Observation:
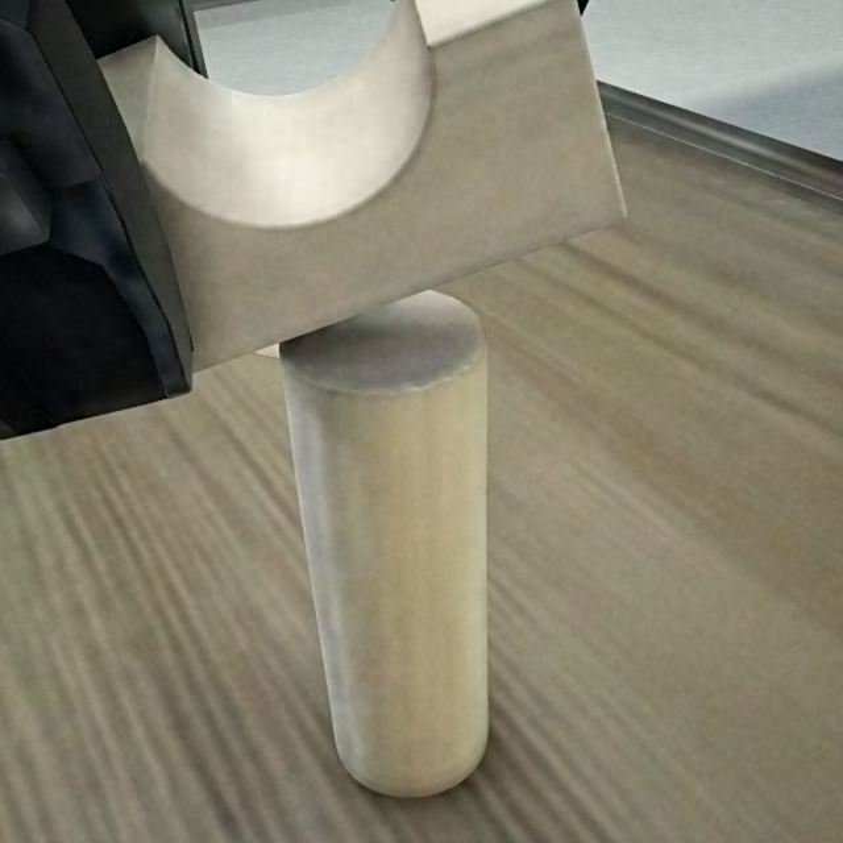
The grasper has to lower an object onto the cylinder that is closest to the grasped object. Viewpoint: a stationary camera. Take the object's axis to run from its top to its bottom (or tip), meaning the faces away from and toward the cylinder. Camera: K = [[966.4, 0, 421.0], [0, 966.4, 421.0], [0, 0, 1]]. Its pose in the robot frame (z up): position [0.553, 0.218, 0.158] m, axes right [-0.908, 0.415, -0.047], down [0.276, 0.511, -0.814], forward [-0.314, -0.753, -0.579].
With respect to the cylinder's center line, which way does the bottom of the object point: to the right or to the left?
right

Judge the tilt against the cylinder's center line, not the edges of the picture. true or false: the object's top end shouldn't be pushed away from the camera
false

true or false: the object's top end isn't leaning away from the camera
true

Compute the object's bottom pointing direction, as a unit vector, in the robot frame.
[-0.36, -0.10, -0.93]

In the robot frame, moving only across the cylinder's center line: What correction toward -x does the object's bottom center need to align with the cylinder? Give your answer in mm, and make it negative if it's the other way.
0.4

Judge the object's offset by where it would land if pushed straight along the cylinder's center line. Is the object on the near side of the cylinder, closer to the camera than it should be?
Yes

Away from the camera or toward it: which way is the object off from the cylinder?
toward

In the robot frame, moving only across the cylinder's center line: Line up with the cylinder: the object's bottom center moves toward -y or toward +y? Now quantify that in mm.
0.5 mm -y

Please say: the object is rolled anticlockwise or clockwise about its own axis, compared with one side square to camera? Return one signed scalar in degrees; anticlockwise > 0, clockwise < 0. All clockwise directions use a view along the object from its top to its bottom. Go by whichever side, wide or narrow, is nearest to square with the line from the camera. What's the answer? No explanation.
-10

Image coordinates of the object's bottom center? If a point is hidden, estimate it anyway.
(372, 235)

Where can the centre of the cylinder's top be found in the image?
(381, 330)

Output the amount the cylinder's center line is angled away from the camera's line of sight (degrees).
60

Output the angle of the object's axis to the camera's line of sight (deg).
54

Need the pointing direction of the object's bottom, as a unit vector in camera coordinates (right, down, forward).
[0.32, 0.60, 0.73]

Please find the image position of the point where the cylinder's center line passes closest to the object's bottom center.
(373, 233)

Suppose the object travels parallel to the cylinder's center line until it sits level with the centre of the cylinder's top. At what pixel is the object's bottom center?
(380, 333)
